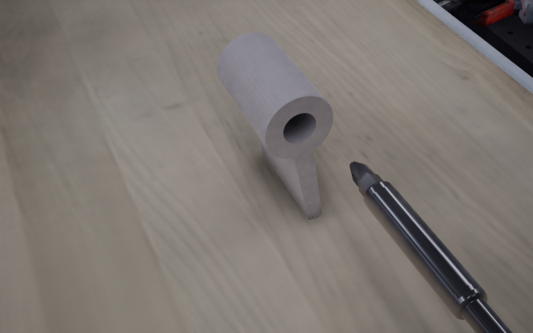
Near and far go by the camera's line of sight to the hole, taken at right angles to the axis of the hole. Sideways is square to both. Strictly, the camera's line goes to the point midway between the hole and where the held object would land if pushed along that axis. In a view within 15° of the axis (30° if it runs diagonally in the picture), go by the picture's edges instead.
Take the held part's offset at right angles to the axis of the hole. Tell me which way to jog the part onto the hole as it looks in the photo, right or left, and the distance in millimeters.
Left, 6.2 millimeters
